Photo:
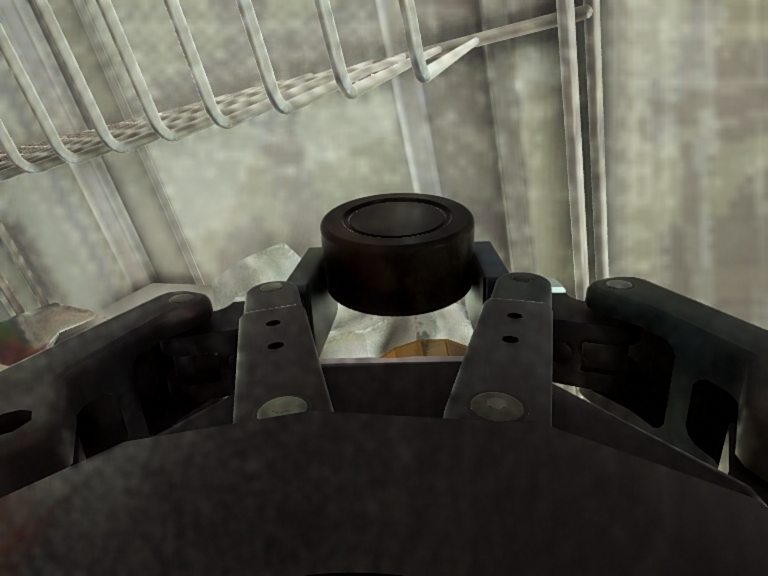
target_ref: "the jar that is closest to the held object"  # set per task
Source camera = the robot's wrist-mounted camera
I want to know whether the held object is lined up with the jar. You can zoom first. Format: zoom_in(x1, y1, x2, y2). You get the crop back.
zoom_in(210, 130, 560, 480)
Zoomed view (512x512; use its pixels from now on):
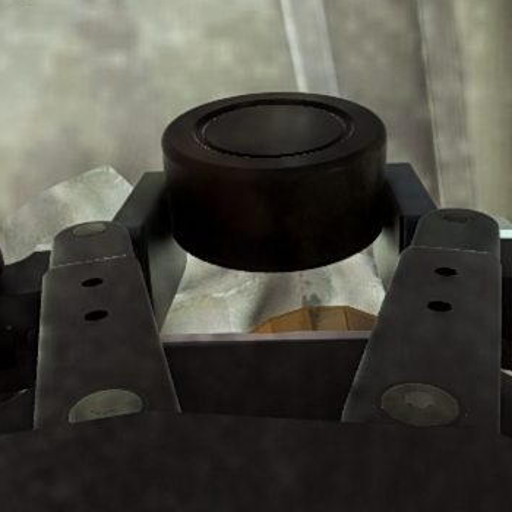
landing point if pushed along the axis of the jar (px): (308,351)
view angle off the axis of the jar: 55°
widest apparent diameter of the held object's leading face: 214 px
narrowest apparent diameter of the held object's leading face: 102 px
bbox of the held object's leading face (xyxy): [170, 171, 384, 273]
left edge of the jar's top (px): (225,370)
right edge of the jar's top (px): (392,333)
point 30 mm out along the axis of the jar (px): (281,234)
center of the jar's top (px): (308,351)

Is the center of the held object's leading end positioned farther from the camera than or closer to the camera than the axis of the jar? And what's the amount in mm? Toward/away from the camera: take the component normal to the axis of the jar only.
0.0 mm
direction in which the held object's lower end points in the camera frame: [0.04, 0.88, 0.48]
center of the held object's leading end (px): (277,216)

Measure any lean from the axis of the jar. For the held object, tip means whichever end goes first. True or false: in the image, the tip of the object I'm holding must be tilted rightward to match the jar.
True

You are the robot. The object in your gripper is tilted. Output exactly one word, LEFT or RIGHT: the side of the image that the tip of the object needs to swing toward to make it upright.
RIGHT

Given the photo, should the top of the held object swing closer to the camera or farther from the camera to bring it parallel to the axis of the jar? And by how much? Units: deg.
4° farther

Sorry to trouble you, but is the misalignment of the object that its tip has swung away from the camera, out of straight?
Yes
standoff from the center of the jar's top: 34.3 mm
